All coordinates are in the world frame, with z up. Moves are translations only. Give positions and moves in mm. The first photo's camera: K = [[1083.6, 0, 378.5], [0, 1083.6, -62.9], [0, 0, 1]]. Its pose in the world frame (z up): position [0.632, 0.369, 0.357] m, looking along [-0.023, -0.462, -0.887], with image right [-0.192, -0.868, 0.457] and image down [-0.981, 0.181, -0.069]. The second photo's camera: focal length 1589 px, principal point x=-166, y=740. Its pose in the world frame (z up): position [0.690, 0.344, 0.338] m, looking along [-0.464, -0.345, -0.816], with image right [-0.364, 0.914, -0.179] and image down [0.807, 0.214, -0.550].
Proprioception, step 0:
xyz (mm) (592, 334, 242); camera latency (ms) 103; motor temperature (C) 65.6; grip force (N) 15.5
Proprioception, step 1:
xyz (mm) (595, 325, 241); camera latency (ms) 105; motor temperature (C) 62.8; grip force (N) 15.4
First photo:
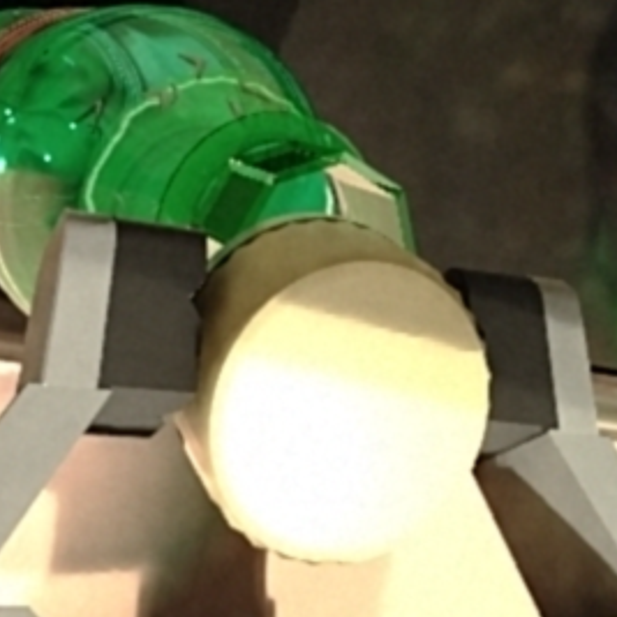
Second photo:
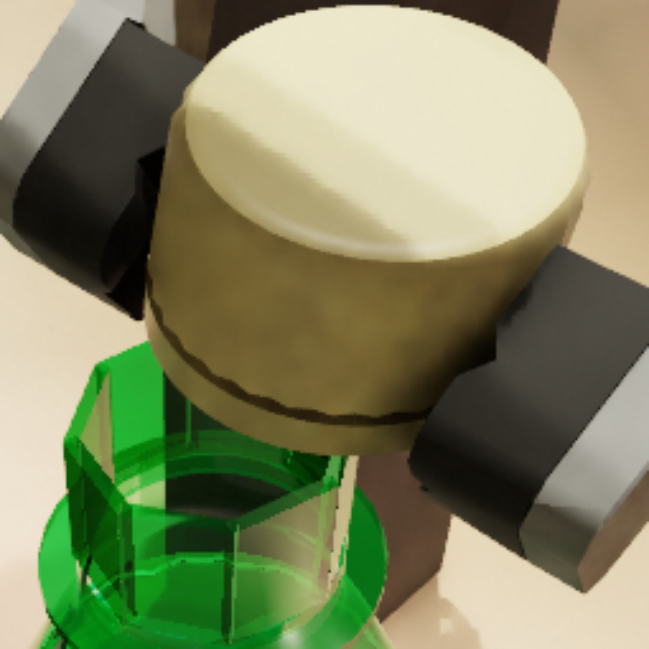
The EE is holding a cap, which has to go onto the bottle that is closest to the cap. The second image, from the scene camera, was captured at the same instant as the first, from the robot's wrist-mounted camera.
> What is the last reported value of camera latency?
105 ms
